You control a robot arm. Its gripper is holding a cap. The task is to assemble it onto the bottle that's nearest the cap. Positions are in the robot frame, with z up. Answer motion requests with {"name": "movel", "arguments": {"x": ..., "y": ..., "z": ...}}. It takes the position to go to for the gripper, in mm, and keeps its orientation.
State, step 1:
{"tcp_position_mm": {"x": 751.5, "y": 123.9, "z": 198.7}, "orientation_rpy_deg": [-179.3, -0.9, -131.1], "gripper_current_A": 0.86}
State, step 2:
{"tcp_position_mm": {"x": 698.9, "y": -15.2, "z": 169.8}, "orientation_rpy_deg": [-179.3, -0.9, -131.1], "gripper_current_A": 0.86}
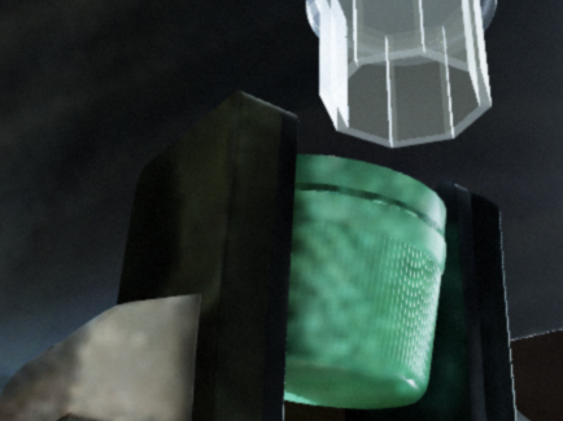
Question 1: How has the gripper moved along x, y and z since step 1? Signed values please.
{"x": -52.6, "y": -139.1, "z": -28.9}

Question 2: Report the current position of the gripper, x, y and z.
{"x": 698.9, "y": -15.2, "z": 169.8}

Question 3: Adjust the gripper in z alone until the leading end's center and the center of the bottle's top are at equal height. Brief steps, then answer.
Now at {"x": 698.9, "y": -15.2, "z": 169.8}
Move by {"x": 0.0, "y": 0.0, "z": -11.6}
x: 698.9 + 0.0 = 698.9
y: -15.2 + 0.0 = -15.2
z: 169.8 - 11.6 = 158.2
Answer: {"name": "movel", "arguments": {"x": 698.9, "y": -15.2, "z": 158.2}}

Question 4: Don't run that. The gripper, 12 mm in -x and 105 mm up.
{"name": "movel", "arguments": {"x": 686.9, "y": -15.2, "z": 274.8}}

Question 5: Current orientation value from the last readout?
[-179.3, -0.9, -131.1]
